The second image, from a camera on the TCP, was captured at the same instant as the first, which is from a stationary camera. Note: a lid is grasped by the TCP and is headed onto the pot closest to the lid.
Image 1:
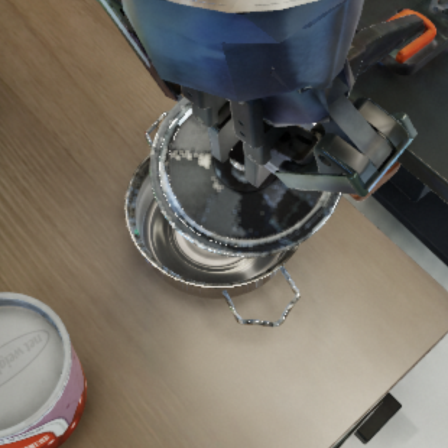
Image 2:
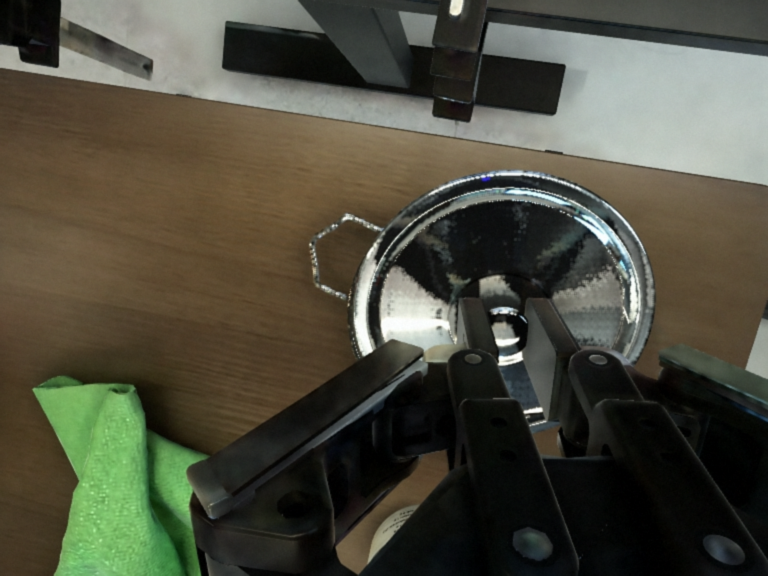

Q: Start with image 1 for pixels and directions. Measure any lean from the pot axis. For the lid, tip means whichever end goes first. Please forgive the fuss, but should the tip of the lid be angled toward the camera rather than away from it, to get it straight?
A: Yes

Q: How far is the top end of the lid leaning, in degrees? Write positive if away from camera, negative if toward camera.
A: -12°

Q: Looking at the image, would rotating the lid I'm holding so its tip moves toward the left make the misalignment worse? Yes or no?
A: No

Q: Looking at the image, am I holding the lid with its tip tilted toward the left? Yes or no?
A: No

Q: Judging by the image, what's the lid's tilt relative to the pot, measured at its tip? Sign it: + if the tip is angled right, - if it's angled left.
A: 6°

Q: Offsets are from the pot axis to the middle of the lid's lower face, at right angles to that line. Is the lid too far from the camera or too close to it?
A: Too far from the camera, by 3.5 mm.

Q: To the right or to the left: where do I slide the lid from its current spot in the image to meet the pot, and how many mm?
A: To the left, 14.2 mm
